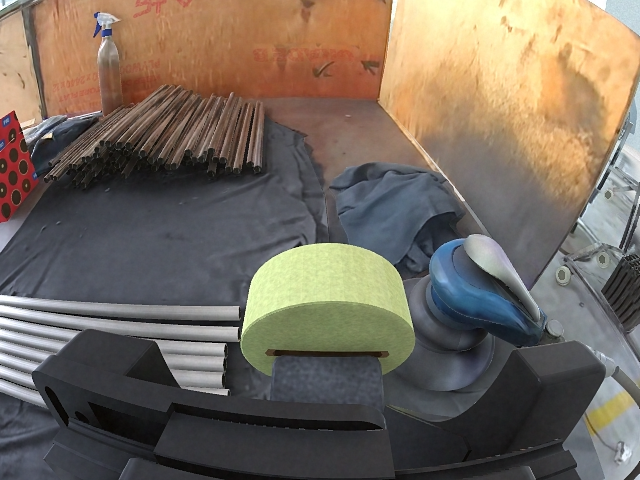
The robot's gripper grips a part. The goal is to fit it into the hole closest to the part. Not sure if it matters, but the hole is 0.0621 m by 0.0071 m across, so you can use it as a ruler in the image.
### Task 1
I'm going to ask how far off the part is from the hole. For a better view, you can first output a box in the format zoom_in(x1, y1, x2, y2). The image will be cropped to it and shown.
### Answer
zoom_in(220, 290, 410, 480)
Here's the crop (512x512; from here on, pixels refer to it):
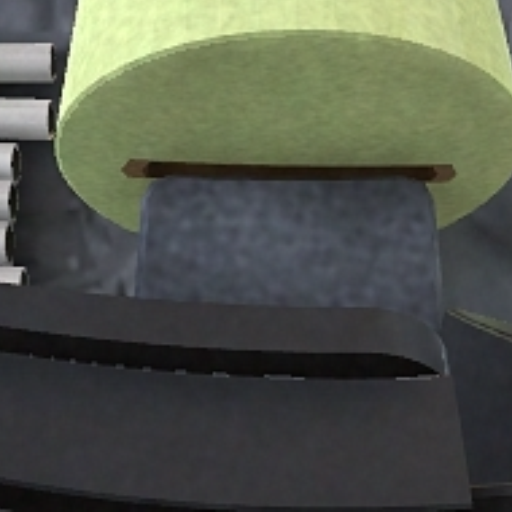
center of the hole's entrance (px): [291, 174]
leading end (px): [288, 176]
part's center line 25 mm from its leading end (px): [289, 292]
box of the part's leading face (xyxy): [155, 170, 420, 180]
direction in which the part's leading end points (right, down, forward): [0.00, -0.74, 0.67]
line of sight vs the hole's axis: 61.9 degrees

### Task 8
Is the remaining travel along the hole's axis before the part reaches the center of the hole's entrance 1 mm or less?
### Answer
yes
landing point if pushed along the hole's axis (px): [288, 174]

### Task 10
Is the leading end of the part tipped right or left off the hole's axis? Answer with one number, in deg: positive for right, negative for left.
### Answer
0.9

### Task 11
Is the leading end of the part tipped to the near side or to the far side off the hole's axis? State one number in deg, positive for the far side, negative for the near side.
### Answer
-6.8

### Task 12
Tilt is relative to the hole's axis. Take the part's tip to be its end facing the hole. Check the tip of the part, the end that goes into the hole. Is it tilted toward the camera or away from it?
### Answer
Toward the camera

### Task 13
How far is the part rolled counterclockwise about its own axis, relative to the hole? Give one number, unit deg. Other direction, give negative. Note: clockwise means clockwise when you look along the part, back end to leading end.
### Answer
2.5

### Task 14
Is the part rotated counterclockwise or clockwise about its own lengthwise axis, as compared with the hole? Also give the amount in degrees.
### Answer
counterclockwise, 2.5 degrees
